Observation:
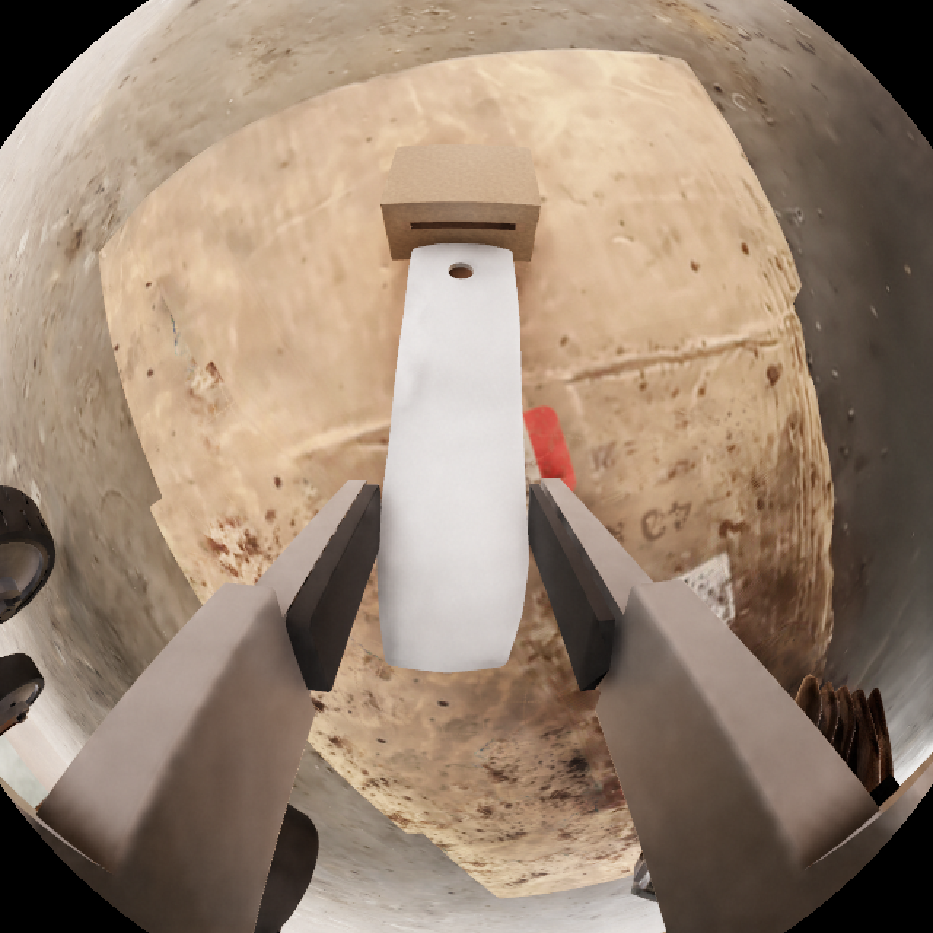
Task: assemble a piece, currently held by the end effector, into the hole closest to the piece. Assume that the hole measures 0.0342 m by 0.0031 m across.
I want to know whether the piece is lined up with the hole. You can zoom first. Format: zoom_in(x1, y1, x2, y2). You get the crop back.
zoom_in(200, 110, 660, 570)
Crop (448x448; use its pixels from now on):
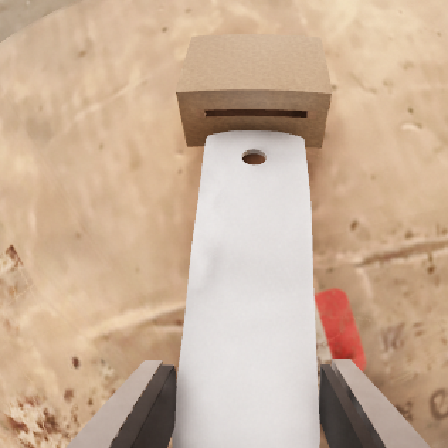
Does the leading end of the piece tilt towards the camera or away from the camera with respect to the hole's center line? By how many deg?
away, 5.8 degrees
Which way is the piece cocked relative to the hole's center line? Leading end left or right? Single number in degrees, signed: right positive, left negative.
0.6
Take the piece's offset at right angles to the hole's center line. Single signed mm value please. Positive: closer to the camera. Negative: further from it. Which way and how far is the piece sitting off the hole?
-6.8
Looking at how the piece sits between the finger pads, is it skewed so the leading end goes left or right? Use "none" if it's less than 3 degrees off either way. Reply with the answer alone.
none
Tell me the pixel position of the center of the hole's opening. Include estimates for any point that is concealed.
(256, 112)
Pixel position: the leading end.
(256, 132)
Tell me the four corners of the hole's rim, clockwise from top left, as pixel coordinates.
(204, 110), (307, 111), (306, 117), (205, 116)
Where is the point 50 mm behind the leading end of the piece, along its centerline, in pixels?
(251, 244)
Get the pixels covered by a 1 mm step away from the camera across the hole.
2.2
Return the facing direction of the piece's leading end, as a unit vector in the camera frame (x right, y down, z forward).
[0.02, -0.93, 0.37]
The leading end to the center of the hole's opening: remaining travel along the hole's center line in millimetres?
2.9 mm
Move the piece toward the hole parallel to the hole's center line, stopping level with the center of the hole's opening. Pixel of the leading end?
(256, 127)
